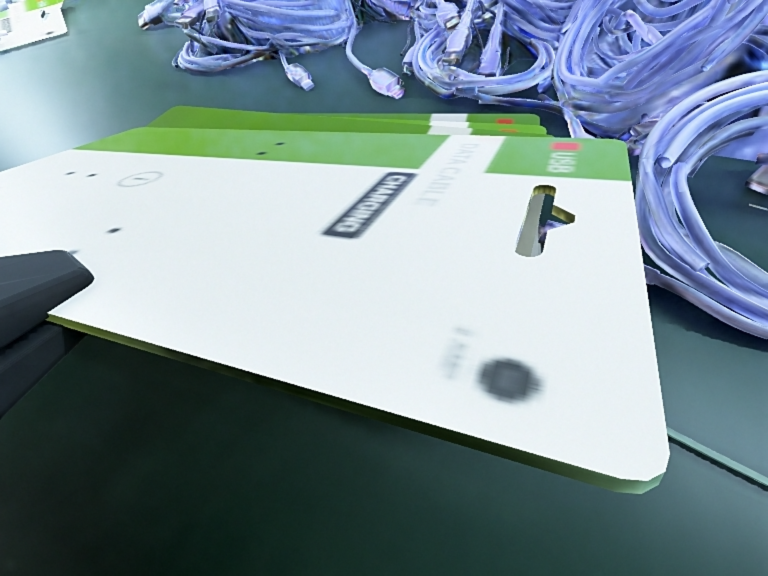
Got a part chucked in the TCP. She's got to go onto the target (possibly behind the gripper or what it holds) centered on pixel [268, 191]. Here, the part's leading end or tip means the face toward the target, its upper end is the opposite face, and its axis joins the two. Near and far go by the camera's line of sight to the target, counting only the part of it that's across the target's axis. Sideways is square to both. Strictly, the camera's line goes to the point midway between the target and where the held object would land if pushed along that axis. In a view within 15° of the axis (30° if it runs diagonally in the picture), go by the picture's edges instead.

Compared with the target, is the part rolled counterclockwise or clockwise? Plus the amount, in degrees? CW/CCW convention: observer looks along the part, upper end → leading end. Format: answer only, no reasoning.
1° counterclockwise
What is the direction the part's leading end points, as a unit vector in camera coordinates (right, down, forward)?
[0.08, 0.81, 0.58]
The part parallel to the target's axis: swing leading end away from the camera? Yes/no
yes
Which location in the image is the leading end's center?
[231, 194]
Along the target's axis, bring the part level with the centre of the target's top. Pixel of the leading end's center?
[258, 249]
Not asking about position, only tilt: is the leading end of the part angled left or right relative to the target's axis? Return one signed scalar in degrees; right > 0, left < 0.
-8
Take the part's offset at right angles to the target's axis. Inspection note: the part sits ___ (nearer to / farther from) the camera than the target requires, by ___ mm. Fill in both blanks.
Nearer to, 27.1 mm
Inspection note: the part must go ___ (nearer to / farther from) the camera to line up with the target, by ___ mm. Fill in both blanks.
Farther from, 27.1 mm
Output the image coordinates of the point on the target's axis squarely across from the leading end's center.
[246, 138]
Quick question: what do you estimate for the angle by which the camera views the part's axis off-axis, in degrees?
71
